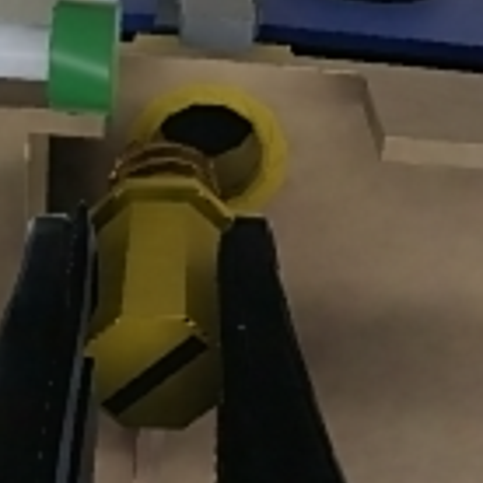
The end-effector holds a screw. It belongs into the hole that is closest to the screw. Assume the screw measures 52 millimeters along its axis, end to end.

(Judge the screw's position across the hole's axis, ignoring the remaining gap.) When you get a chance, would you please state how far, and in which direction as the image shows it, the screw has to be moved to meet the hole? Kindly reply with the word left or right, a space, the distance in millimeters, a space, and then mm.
right 7 mm

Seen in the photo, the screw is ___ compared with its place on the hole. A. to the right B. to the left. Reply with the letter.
B

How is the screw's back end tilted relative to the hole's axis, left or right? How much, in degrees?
0°

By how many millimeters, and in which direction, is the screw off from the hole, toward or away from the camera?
3 mm away from the camera

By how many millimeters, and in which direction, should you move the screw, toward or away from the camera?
3 mm toward the camera

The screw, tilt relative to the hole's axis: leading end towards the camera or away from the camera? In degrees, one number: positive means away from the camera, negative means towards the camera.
0

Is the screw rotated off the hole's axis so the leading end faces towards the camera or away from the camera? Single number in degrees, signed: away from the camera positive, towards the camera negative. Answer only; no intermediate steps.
0
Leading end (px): [164, 177]
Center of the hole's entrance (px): [206, 158]
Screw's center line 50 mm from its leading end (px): [154, 365]
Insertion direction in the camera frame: [0.05, -0.47, 0.88]
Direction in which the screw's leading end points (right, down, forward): [0.05, -0.47, 0.88]
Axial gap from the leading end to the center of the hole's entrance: 1 mm
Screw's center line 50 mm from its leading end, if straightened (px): [152, 365]
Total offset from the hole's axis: 8 mm
